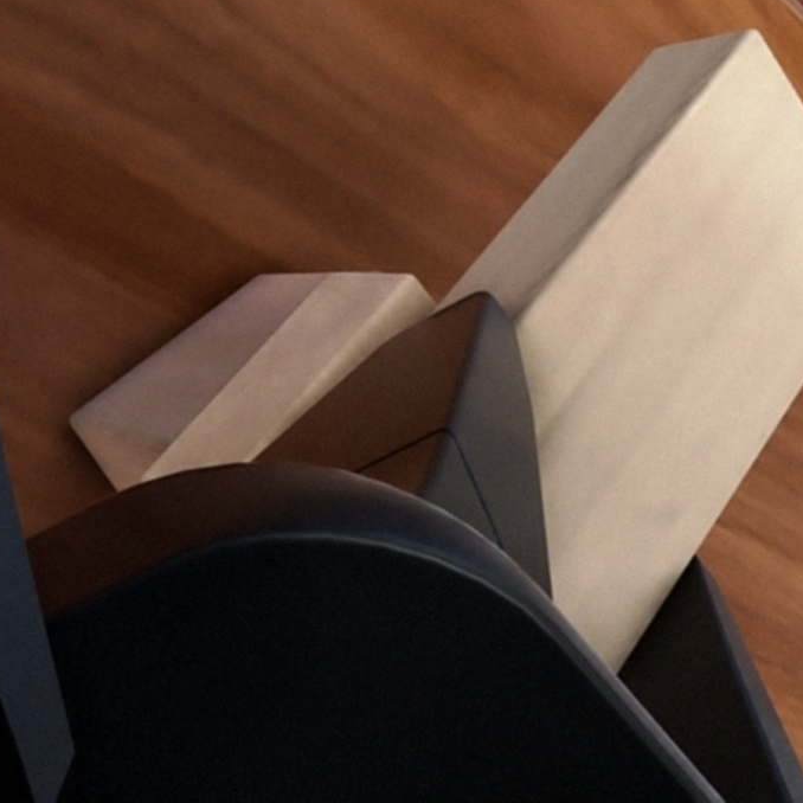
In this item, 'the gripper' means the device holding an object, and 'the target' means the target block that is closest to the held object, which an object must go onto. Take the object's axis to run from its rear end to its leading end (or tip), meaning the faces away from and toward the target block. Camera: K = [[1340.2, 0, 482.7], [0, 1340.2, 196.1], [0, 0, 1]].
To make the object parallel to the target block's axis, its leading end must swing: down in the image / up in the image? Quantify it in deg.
0°
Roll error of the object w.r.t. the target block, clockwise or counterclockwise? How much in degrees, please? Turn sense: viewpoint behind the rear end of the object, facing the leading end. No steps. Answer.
1° counterclockwise
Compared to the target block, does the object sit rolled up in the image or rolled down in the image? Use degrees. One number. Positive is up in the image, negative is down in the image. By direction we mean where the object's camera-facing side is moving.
-1
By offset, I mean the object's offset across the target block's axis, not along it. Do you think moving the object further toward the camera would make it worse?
No
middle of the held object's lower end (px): (480, 469)
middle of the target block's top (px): (409, 490)
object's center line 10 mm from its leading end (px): (548, 483)
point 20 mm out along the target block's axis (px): (544, 525)
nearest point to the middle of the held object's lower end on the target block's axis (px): (433, 496)
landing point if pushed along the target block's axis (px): (455, 464)
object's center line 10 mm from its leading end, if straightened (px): (547, 484)
